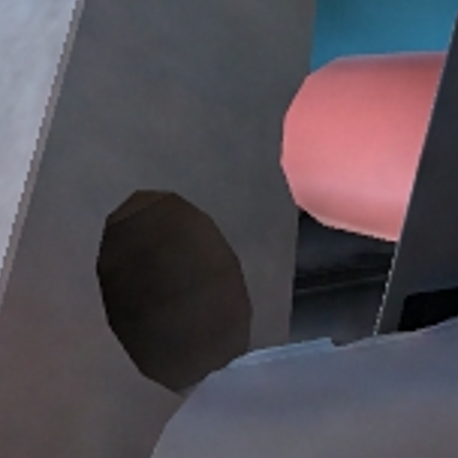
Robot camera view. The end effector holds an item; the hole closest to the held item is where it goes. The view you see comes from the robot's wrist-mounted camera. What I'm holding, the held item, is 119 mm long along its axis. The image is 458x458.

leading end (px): (328, 140)
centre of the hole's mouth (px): (178, 289)
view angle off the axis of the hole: 51.9 degrees
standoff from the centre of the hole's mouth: 13.2 mm
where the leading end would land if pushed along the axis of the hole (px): (188, 214)
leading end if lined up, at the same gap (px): (325, 214)
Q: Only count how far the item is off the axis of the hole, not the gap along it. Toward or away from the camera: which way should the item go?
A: Toward the camera
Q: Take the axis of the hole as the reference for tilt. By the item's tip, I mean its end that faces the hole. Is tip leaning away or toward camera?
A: away
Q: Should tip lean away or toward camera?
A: toward
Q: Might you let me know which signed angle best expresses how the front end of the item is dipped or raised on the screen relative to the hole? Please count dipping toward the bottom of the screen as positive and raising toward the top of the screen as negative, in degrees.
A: -21.5°
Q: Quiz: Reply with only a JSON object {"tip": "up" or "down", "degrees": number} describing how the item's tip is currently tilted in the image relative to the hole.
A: {"tip": "up", "degrees": 21.5}
